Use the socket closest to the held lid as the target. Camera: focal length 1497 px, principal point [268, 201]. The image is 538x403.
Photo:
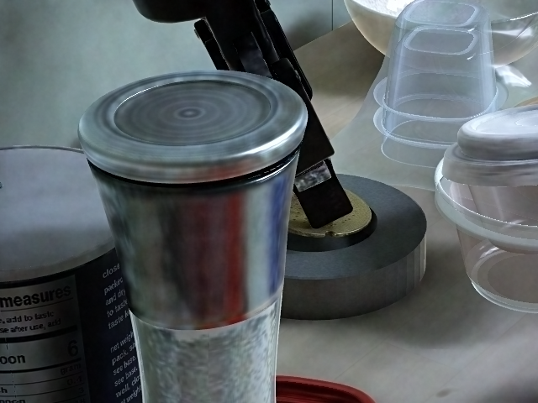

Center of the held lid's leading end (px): [311, 210]
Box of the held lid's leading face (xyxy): [251, 183, 370, 239]
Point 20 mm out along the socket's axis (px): [315, 185]
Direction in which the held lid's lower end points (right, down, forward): [-0.14, 0.89, 0.44]
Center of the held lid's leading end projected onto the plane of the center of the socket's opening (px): [311, 220]
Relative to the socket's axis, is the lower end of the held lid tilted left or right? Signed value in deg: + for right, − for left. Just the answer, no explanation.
-9.7
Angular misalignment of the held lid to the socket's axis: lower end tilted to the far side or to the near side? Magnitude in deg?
Near side, 1.4 deg
